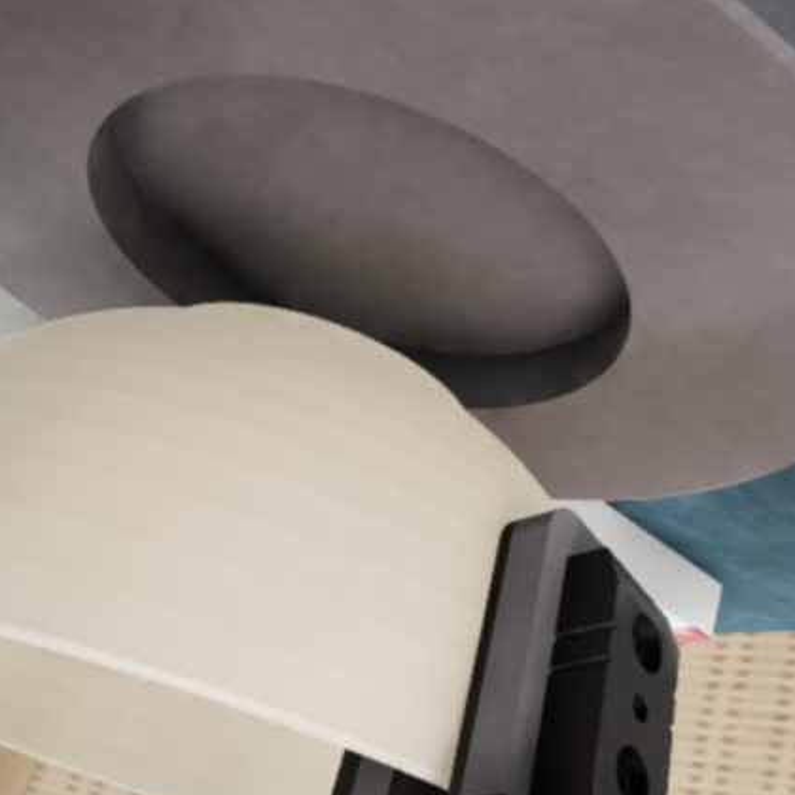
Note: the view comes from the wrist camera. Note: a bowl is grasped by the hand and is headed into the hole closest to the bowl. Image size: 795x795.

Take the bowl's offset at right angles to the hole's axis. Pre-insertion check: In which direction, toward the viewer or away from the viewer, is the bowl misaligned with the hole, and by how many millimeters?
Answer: Away from the viewer, 16.9 mm
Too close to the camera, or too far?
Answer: Too far.
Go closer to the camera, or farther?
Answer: Closer.
